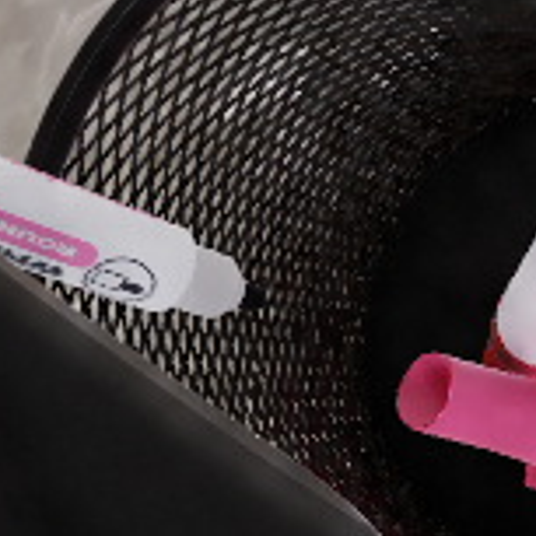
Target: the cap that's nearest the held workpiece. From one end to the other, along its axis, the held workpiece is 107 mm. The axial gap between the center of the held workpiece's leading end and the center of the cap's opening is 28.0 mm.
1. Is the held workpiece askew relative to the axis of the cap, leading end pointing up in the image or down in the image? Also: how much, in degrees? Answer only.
0°
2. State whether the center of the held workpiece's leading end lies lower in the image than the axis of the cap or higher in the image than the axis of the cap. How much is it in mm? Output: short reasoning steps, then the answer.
Leading end at (267, 304), cap at (424, 390)
Gap along the axis ≈ 28.0 mm
Pushed straight in, it lands at (437, 358)
Its miss has a component of 34.8 px up in the image
Scale that way ≈ 7.7 px/mm
Offset = 34.8 / 7.7 = 4.5 mm
Answer: Higher, 4.5 mm
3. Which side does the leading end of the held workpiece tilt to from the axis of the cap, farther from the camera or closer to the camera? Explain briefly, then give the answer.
If it were straight, the held workpiece would be seen about 58° from end-on
It's seen about 50° from end-on
Its back end leans 58 - 50 = 8° closer to the camera, so its leading end points farther from the camera
Answer: Farther
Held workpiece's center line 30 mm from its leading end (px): (55, 228)
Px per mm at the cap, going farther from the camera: 4.9
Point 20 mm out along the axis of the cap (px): (305, 356)
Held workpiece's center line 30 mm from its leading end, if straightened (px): (40, 222)
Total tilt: 8°
